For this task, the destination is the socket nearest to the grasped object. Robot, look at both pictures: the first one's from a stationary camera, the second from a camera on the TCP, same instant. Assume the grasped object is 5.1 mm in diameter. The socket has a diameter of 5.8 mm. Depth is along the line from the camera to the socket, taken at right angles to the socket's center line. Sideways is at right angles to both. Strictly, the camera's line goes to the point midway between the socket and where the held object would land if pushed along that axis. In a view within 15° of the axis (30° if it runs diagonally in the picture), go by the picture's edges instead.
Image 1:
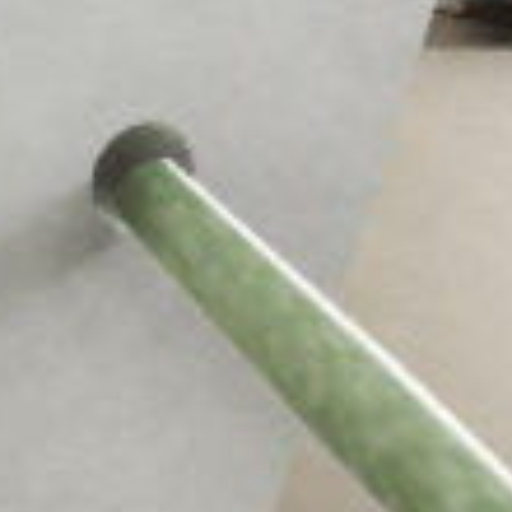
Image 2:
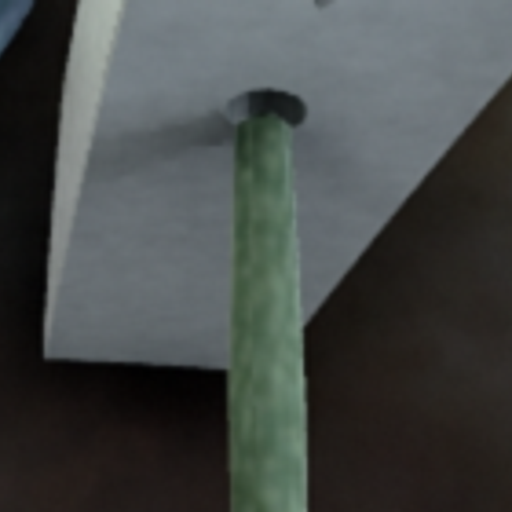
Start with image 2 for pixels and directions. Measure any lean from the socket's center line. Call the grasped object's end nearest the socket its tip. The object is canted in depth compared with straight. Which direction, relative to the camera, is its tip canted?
Toward the camera

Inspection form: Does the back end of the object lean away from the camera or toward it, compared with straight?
The back end leans 9° away from the camera.

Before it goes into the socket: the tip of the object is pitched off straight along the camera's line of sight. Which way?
Toward the lens
